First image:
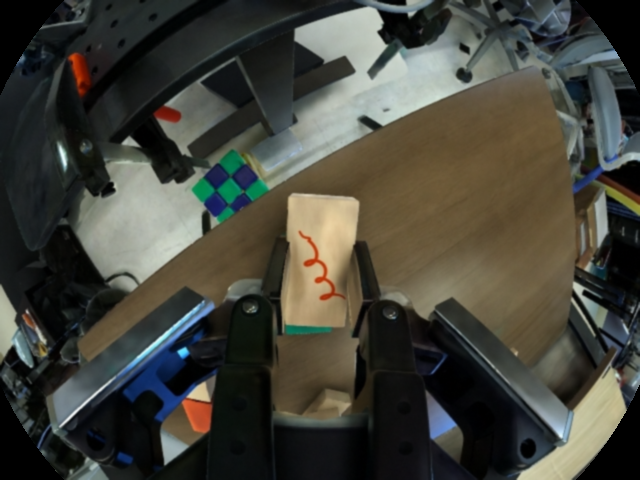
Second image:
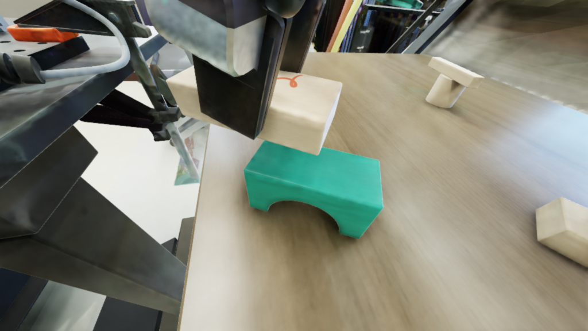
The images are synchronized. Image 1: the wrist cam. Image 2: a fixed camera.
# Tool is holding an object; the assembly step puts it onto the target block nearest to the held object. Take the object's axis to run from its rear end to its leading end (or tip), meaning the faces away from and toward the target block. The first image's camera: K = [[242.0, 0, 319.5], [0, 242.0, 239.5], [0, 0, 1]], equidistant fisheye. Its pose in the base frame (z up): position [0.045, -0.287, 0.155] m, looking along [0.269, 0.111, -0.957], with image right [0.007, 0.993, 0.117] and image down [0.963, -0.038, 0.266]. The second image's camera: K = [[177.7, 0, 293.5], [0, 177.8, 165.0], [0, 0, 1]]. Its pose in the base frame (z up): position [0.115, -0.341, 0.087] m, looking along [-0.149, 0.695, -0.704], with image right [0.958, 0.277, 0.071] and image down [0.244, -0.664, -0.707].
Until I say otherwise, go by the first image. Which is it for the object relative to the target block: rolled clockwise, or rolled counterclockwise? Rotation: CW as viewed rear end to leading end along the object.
Clockwise
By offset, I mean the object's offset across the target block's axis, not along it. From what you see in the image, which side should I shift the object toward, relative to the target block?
The left
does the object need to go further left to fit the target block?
yes
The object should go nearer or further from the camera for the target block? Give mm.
Further, 27.1 mm.
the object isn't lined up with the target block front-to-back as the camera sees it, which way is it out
forward, toward the camera
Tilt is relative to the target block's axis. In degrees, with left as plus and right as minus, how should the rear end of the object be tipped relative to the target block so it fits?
-5°
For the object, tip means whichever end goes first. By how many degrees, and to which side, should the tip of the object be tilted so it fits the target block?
5° to the left
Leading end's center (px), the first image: (318, 257)
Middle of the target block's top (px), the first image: (307, 293)
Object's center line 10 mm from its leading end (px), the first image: (318, 265)
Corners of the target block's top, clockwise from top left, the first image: (278, 245), (333, 243), (332, 332), (285, 335)
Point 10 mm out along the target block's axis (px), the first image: (309, 302)
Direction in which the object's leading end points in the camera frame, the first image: [-0.02, -0.27, 0.96]
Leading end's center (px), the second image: (261, 115)
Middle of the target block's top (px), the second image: (315, 164)
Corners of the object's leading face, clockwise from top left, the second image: (181, 115), (222, 86), (334, 115), (317, 157)
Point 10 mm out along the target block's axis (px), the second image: (319, 147)
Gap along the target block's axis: 16.5 mm
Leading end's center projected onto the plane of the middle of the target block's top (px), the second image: (263, 144)
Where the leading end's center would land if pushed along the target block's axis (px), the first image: (314, 247)
